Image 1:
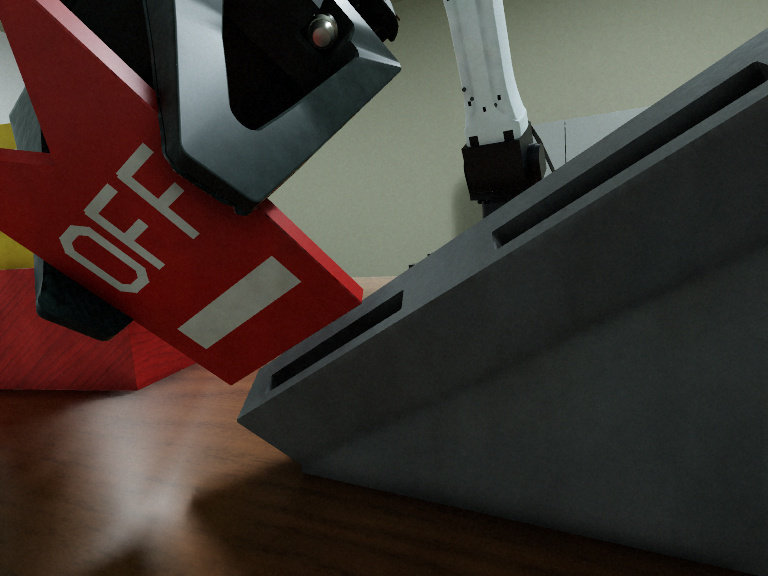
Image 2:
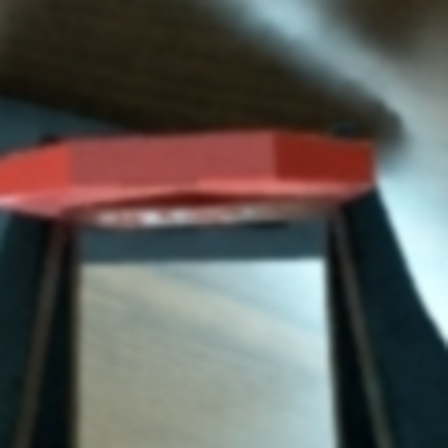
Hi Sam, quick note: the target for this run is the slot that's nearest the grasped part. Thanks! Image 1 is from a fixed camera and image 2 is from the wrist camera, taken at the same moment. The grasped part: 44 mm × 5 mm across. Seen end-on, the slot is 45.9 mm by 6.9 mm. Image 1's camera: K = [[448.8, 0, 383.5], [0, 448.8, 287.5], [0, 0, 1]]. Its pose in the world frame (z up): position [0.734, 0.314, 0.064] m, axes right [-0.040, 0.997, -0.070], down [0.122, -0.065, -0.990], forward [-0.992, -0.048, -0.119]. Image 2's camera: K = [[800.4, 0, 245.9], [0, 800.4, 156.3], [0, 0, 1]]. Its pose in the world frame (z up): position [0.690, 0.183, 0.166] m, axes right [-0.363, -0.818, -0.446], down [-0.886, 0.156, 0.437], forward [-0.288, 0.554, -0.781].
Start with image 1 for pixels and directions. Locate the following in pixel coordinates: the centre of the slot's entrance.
(328, 346)
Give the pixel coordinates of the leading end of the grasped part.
(293, 341)
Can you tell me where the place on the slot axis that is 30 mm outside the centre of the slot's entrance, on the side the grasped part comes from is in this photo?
(226, 261)
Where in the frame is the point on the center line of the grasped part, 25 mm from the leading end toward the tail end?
(205, 272)
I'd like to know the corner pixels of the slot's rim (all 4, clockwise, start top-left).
(272, 374), (403, 289), (401, 309), (263, 395)
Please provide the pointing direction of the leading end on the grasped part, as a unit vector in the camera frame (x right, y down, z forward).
[0.64, 0.63, 0.45]
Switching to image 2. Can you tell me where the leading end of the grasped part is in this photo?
(209, 211)
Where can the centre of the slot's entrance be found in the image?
(184, 214)
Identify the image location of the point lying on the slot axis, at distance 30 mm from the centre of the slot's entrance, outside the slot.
(180, 214)
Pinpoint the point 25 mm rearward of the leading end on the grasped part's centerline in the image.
(203, 204)
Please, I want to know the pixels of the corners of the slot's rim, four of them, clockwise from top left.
(80, 200), (287, 197), (287, 227), (81, 231)
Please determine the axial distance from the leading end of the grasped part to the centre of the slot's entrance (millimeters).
6.4
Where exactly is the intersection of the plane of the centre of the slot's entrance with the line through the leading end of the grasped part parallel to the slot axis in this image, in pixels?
(209, 211)
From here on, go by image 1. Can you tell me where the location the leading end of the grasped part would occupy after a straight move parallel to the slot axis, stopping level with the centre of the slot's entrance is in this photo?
(312, 357)
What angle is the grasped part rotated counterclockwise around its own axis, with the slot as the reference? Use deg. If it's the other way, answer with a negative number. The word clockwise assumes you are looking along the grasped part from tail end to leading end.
1.7
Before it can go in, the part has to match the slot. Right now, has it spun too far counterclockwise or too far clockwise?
counterclockwise
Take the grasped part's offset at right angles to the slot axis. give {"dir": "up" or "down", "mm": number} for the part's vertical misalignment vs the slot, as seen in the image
{"dir": "down", "mm": 4.3}
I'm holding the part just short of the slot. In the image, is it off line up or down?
down
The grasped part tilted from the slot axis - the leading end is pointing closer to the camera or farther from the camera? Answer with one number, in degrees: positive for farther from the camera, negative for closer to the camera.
3.9
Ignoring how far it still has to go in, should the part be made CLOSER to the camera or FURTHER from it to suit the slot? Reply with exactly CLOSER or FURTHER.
CLOSER
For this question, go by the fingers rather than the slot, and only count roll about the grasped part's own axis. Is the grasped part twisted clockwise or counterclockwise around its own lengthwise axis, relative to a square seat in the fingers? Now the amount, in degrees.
0.7 deg counterclockwise
